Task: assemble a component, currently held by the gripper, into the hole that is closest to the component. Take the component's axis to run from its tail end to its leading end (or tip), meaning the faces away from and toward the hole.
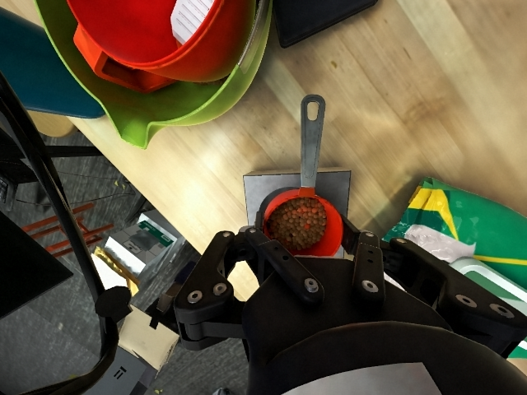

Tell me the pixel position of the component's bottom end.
(295, 221)
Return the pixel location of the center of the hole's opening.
(290, 218)
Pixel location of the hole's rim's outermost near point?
(291, 186)
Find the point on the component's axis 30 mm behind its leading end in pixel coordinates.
(301, 232)
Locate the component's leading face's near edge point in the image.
(296, 189)
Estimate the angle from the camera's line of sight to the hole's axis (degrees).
24°
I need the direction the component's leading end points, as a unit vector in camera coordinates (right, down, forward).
[0.01, -0.20, 0.98]
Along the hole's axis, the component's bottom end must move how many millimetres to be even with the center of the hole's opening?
Hard to tell from this far: probably 0 to 20 mm. A closer look would help.
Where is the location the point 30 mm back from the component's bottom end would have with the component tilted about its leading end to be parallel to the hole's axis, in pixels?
(296, 234)
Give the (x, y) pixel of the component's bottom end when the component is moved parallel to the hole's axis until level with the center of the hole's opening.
(295, 217)
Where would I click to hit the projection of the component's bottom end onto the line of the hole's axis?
(290, 222)
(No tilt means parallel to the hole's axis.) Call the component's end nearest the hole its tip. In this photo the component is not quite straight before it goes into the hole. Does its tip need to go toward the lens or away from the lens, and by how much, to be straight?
Toward the lens, 5°
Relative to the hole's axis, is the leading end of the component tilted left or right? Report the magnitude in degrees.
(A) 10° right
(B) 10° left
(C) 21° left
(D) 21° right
B
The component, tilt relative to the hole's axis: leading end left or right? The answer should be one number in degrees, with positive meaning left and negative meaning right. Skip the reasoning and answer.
10
